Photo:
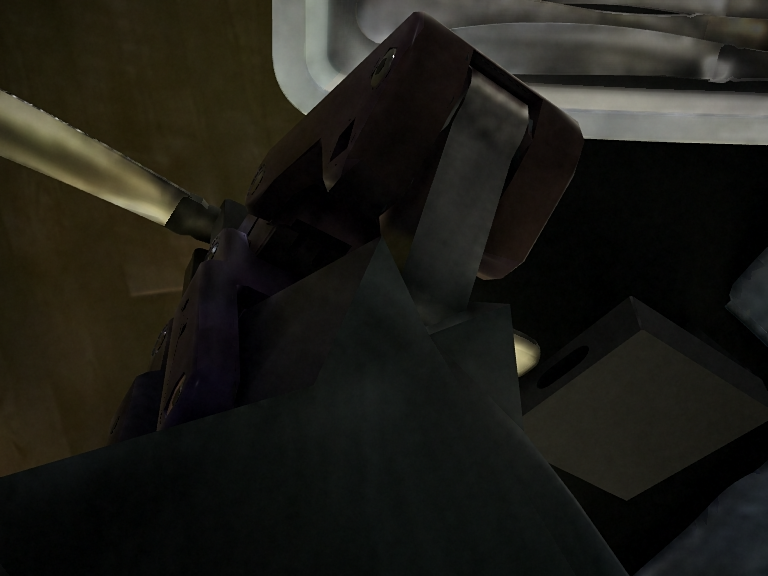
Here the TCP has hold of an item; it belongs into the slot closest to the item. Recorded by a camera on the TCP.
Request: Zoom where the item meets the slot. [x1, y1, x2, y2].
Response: [460, 290, 610, 440]
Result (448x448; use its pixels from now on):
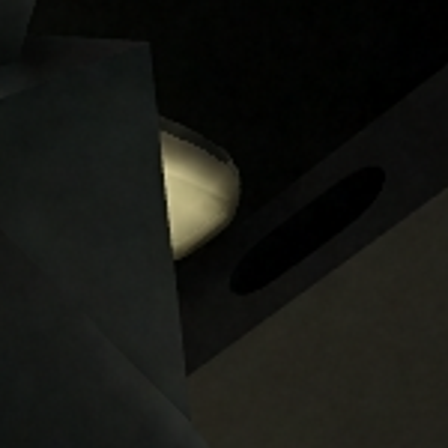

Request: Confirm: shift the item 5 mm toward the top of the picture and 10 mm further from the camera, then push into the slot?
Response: No. That move goes the wrong way. Swing the item's rear end 3° toward the top of the picture and 6° further from the camera, pivoting on its leading end. Shift the item 5 mm toward the top of the picture and 10 mm nearer to the camera. Then push it straight in.
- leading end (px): [211, 232]
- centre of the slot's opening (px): [304, 231]
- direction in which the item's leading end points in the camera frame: [0.81, 0.37, 0.46]
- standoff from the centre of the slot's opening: 3 mm
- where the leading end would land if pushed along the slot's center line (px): [231, 242]
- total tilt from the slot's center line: 7°
